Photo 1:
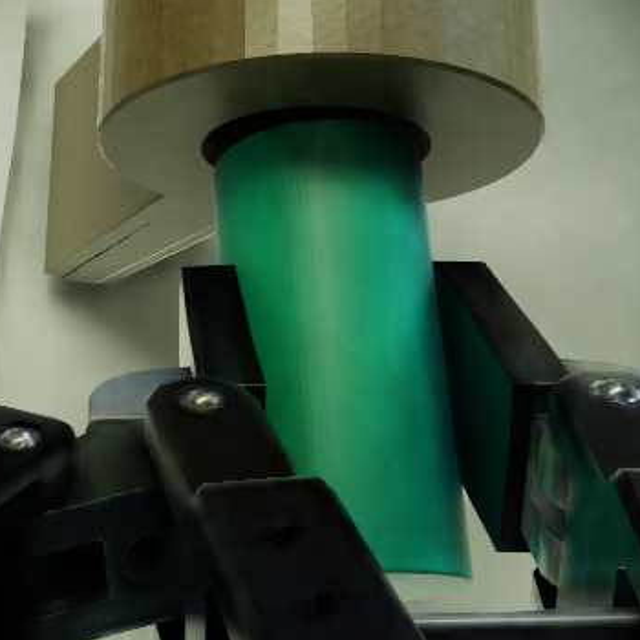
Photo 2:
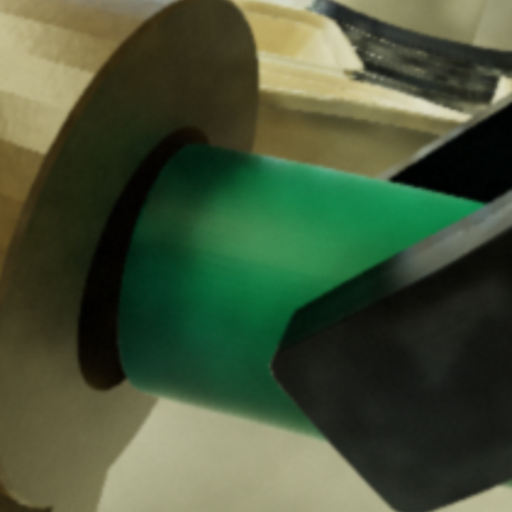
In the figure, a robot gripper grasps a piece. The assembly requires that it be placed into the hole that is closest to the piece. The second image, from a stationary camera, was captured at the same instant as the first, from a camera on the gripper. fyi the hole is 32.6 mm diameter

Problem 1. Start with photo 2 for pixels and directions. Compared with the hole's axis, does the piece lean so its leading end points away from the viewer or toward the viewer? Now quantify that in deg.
Away, 1°
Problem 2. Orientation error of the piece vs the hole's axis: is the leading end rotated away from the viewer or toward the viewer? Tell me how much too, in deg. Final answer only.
Away, 1°
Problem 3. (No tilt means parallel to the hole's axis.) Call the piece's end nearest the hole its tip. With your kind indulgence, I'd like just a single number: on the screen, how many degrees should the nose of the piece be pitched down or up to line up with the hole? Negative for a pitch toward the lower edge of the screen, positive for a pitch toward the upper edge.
+7°
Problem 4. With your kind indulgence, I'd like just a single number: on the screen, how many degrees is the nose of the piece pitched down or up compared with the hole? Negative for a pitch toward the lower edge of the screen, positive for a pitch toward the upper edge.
-7°
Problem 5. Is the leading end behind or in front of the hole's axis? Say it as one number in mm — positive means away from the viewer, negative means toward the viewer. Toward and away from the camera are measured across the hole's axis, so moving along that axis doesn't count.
0.0
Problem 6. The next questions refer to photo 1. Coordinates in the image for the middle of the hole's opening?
(314, 149)
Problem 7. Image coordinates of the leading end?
(314, 166)
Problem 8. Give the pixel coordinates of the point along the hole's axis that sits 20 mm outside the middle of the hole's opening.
(315, 284)
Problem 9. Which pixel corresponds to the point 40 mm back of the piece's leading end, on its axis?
(342, 442)
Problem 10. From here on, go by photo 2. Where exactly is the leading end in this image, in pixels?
(171, 268)
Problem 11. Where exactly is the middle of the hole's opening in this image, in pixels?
(151, 260)
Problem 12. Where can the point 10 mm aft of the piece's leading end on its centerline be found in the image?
(253, 287)
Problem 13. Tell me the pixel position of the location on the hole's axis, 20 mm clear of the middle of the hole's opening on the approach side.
(310, 322)
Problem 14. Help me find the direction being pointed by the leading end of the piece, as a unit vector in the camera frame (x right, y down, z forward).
[-0.97, -0.24, 0.11]
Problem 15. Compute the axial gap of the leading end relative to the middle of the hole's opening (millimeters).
2.6 mm
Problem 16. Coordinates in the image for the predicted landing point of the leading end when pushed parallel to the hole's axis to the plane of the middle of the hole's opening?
(151, 260)
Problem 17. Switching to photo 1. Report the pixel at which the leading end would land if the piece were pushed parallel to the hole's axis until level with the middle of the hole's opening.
(314, 149)
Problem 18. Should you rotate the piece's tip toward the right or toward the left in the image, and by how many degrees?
Toward the right, 5°
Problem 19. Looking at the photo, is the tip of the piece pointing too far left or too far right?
It's pointing too far left.
